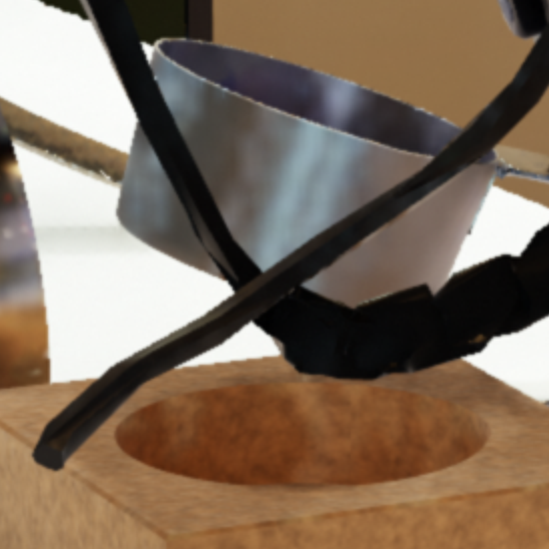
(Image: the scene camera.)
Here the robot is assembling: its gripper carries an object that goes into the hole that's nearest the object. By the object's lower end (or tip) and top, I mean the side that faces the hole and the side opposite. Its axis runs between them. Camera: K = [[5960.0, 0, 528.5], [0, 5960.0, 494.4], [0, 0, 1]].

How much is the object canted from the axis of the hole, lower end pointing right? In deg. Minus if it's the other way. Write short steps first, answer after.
Lower end at (272, 268)
20 mm back along its center line: (312, 146)
If it were straight, that would be at (271, 142)
The difference has a component of 41.0 px right
At about 6.55 px/mm, that's 41.0 / 6.55 = 6.3 mm
Its top leans asin(6.3 / 20) = 18° that way, so its lower end points left
Final answer: -18
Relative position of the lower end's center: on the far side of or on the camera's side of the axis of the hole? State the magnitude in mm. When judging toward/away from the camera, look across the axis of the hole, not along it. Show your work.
Lower end at (272, 268), hole at (303, 433)
Gap along the axis ≈ 21.5 mm
Pushed straight in, it lands at (273, 403)
Its miss has a component of 30.1 px away from the camera
Scale that way ≈ 1.82 px/mm
Offset = 30.1 / 1.82 = 16.5 mm
Final answer: 16.5 mm to the far side
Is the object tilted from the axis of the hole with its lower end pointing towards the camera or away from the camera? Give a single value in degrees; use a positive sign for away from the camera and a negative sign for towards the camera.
-5
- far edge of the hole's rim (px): (302, 381)
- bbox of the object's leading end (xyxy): [113, 210, 430, 328]
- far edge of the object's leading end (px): (268, 238)
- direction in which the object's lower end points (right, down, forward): [-0.32, 0.93, 0.19]
